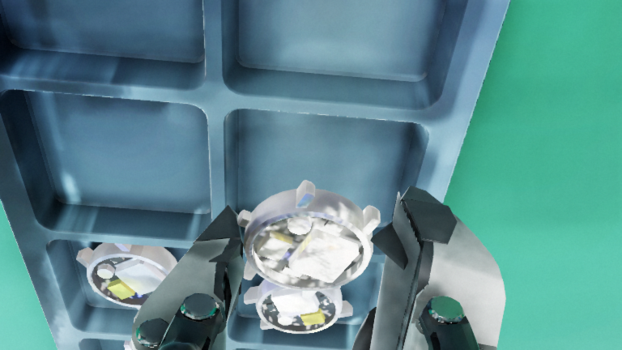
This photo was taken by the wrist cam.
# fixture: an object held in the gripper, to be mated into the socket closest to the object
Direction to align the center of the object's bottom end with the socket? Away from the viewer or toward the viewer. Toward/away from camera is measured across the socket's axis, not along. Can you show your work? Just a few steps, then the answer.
Leading end at (308, 228), socket at (319, 189)
Gap along the axis ≈ 25.3 mm
Pushed straight in, it lands at (310, 171)
Its miss has a component of 17.7 px toward the viewer
Scale that way ≈ 2.21 px/mm
Offset = 17.7 / 2.21 = 8.0 mm
Answer: Away

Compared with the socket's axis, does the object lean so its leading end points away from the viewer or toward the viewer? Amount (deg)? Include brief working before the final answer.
If it were straight, the object would be seen about 47° from end-on
It's seen about 49° from end-on
Its back end leans 49 - 47 = 2° away from the viewer, so its leading end points toward the viewer
Answer: 2° toward

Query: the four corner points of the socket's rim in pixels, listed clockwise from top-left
(224, 107), (431, 124), (395, 255), (226, 243)

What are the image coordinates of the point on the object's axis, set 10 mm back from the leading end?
(307, 255)

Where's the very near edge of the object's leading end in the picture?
(309, 185)

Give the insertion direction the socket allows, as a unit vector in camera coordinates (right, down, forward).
[0.02, -0.67, 0.74]

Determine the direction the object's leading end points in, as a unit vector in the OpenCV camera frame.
[0.03, -0.69, 0.73]

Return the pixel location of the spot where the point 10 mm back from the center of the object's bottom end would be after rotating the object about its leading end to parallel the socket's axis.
(308, 254)
